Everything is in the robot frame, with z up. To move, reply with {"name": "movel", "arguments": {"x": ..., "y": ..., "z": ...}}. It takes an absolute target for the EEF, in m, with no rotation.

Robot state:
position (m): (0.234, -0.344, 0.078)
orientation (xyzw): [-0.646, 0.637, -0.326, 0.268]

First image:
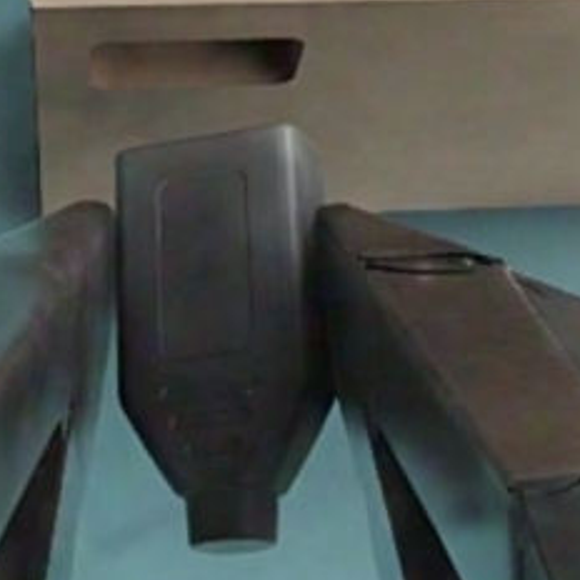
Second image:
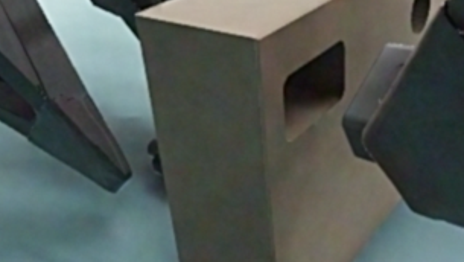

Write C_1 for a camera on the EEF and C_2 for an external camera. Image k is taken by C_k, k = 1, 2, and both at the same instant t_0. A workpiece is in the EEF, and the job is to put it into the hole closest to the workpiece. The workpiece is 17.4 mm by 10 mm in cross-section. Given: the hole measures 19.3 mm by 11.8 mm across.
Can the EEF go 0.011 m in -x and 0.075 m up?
{"name": "movel", "arguments": {"x": 0.223, "y": -0.344, "z": 0.153}}
